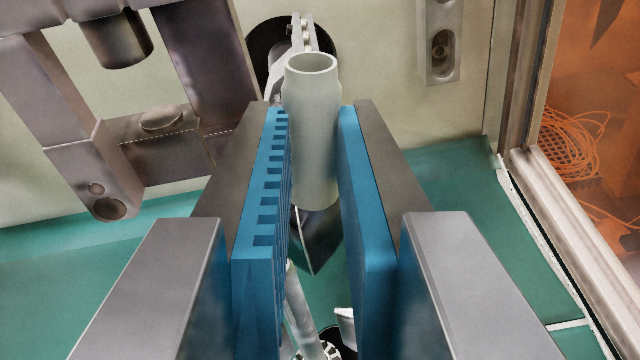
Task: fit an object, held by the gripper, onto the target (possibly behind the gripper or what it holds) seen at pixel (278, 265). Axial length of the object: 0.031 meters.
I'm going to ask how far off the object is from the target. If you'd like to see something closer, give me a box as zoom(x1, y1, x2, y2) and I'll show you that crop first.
zoom(160, 40, 480, 360)
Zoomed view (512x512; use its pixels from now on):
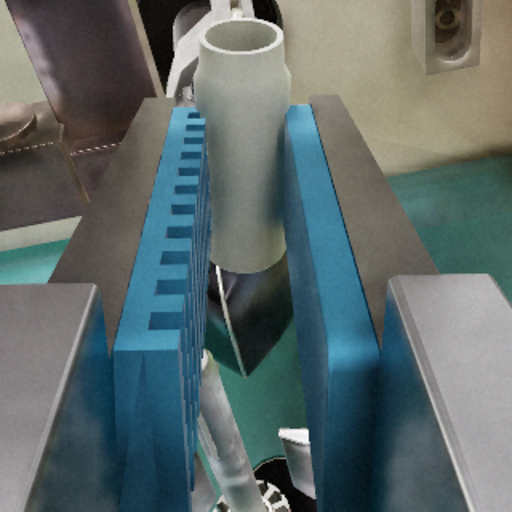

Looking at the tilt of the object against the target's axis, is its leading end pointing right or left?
Left

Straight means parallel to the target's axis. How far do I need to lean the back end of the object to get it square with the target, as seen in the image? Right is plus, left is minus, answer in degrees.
-10.2°

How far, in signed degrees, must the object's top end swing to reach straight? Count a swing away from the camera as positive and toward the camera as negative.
-2.2°

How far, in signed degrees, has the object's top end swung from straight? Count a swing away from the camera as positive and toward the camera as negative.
+2.2°

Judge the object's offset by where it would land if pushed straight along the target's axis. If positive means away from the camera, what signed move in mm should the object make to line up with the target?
+6.3 mm
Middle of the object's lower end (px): [245, 247]
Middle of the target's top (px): [190, 360]
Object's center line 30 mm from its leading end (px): [241, 39]
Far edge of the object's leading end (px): [234, 222]
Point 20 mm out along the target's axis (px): [159, 280]
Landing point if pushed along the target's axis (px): [274, 364]
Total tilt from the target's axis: 10.4°
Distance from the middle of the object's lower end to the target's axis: 14.3 mm
